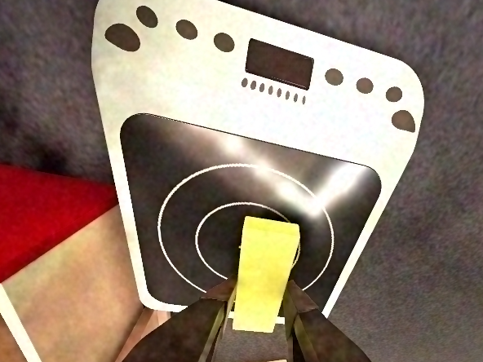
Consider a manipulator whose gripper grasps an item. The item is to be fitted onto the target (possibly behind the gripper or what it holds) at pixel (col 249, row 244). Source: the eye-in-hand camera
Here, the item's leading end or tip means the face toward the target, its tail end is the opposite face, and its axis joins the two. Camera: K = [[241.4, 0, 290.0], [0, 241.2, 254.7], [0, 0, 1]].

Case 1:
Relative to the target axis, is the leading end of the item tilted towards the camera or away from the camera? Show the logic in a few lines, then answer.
If it were straight, the item would be seen about 43° from end-on
It's seen about 45° from end-on
Its tail end leans 45 - 43 = 2° away from the camera, so its leading end points towards the camera
=> Towards

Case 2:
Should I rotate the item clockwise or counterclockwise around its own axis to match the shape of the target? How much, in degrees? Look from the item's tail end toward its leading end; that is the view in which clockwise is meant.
Clockwise, 1 degree

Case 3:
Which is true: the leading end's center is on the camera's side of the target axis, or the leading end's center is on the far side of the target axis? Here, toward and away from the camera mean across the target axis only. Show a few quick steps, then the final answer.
Leading end at [261, 276], target at [249, 244]
Gap along the axis ≈ 14.9 mm
Pushed straight on, it lands at [263, 260]
Its miss has a component of 13.6 px away from the camera
Scale that way ≈ 1.28 px/mm
Offset = 13.6 / 1.28 = 10.6 mm
=> Far side

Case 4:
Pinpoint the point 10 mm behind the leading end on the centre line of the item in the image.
[260, 289]

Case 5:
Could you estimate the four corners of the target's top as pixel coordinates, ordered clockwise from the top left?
[91, 59], [415, 145], [320, 328], [143, 308]

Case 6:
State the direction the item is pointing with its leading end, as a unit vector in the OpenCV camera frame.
[-0.04, -0.64, 0.77]

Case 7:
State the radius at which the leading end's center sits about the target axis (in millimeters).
14.2 mm
